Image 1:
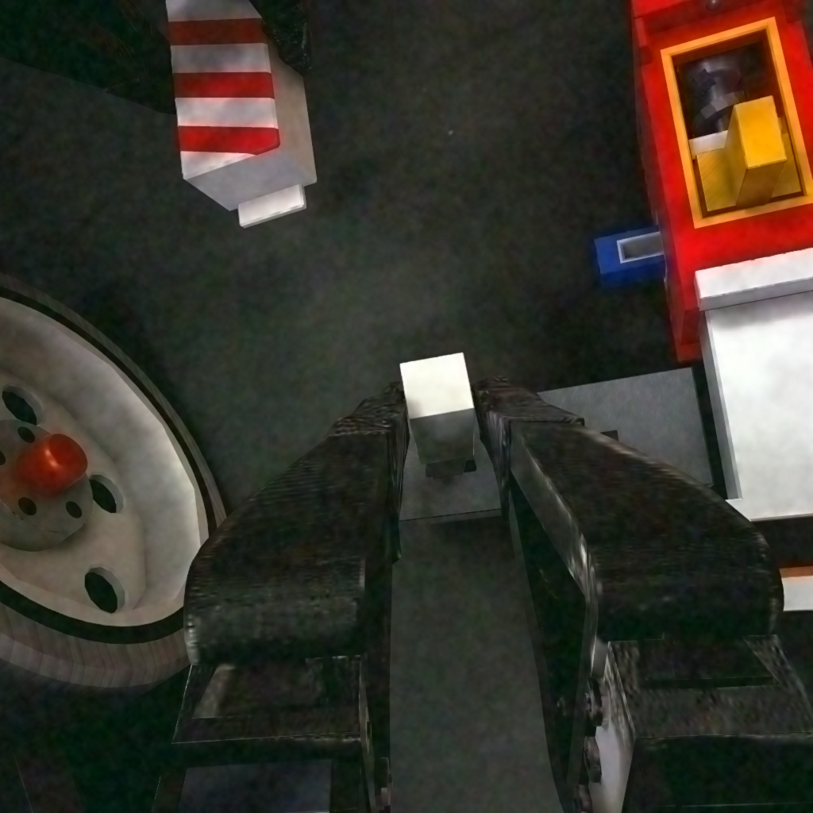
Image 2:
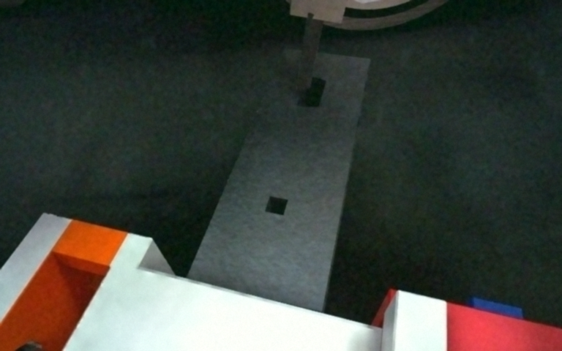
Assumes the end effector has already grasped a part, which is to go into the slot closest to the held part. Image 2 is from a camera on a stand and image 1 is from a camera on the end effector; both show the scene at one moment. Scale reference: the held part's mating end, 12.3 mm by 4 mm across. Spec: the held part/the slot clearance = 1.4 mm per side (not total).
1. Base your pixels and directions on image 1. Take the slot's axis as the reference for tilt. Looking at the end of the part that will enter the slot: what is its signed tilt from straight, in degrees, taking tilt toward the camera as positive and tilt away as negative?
-10°

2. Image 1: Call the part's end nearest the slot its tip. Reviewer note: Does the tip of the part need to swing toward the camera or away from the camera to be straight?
The tip needs to swing 10° toward the camera.

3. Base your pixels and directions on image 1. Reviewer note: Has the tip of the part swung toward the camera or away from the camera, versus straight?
The tip has swung 10° away from the camera.

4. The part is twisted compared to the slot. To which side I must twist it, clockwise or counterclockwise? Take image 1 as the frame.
Clockwise

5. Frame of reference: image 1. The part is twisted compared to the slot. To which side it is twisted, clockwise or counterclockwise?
Counterclockwise

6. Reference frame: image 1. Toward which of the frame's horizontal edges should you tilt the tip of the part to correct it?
Toward the top edge

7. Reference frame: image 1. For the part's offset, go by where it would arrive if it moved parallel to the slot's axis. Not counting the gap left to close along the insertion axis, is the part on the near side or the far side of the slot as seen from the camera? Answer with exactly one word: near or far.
near

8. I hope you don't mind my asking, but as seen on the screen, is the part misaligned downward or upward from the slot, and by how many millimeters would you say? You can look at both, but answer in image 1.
Downward, 2.3 mm

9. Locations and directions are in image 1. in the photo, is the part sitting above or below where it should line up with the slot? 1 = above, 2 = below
2

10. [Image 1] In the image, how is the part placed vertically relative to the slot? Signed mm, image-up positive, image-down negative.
-2.3 mm

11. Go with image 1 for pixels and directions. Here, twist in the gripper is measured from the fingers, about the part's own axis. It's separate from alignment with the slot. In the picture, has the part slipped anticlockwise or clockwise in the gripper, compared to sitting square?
anticlockwise

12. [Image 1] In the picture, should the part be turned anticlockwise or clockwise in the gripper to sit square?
clockwise
